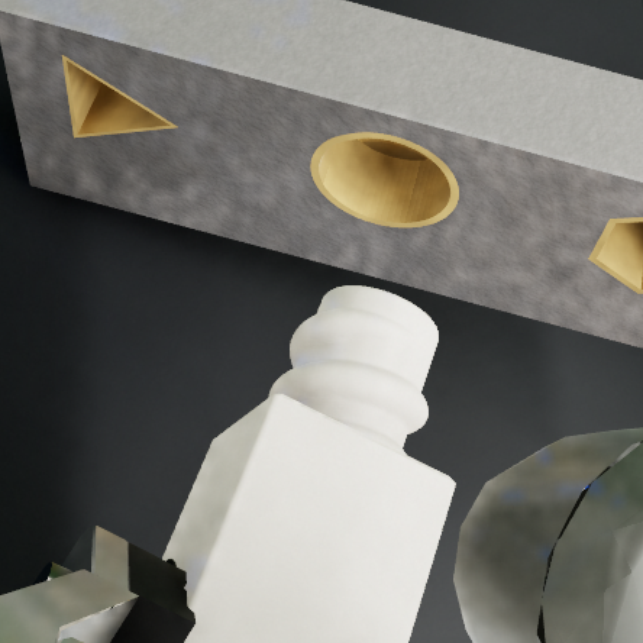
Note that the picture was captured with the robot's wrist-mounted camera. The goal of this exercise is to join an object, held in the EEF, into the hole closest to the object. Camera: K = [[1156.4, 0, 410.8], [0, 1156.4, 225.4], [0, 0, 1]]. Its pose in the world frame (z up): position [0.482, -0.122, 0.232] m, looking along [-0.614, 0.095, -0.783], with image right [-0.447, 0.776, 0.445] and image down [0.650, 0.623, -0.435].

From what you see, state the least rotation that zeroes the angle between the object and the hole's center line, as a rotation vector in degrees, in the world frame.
[1, -4, 4]
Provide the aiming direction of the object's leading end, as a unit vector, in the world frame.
[-0.97, -0.22, 0.07]
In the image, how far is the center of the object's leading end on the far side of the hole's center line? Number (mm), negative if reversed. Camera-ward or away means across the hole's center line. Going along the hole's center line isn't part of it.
-17.1
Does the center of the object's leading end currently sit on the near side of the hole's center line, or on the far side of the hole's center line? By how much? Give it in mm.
17.1 mm to the near side
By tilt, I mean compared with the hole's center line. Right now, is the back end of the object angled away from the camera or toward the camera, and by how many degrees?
Away from the camera, 3 degrees
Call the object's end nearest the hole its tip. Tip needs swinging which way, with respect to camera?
Away from the camera.
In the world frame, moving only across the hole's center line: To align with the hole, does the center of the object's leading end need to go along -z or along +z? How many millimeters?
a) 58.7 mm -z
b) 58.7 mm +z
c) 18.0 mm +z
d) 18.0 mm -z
d
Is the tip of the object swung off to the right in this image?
Yes.
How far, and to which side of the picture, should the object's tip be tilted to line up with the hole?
5° to the left
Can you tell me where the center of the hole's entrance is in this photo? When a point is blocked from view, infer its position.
(384, 182)
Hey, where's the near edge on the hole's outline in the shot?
(394, 142)
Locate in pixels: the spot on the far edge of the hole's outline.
(375, 219)
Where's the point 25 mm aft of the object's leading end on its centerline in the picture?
(330, 457)
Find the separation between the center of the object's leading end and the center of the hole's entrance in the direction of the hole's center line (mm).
38.9
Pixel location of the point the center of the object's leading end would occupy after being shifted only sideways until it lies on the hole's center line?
(335, 355)
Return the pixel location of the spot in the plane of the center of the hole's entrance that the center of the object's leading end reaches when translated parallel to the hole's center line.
(428, 137)
